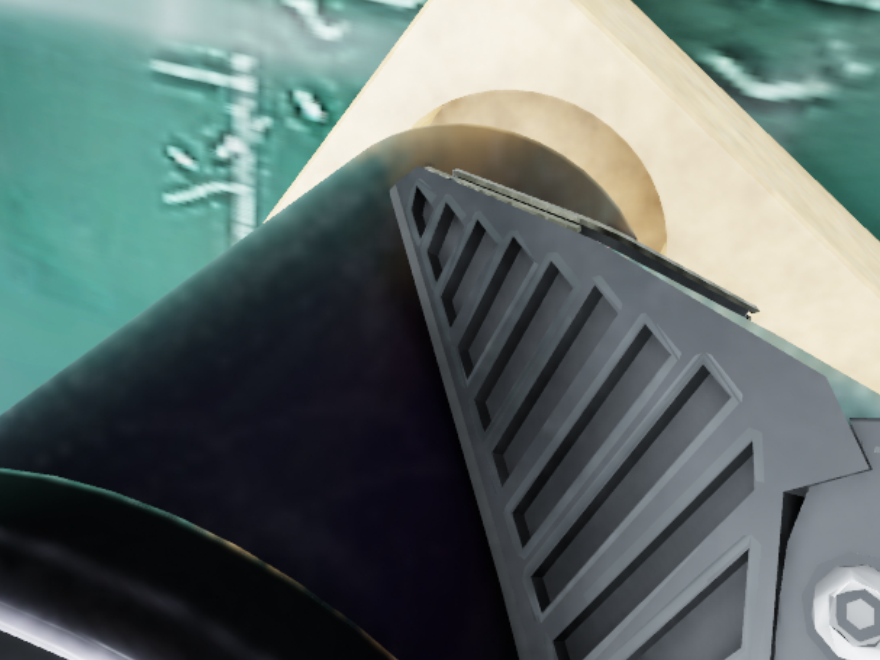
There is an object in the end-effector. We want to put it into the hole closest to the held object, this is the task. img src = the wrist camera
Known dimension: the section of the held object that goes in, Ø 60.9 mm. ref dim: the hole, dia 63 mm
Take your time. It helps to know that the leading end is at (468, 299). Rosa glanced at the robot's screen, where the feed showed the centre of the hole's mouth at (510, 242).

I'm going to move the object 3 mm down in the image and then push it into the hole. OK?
Yes. It's already straight, so go ahead.

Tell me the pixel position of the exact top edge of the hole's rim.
(518, 89)

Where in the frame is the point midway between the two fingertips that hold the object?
(314, 345)

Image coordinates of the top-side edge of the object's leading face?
(472, 121)

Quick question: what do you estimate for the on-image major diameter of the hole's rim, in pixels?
303

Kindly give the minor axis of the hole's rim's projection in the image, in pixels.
276

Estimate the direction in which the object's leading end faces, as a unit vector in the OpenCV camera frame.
[0.32, -0.45, 0.84]

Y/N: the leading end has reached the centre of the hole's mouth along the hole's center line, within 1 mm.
no

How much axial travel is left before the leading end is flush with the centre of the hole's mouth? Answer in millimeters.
35 mm

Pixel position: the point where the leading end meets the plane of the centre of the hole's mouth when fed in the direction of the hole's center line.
(514, 227)
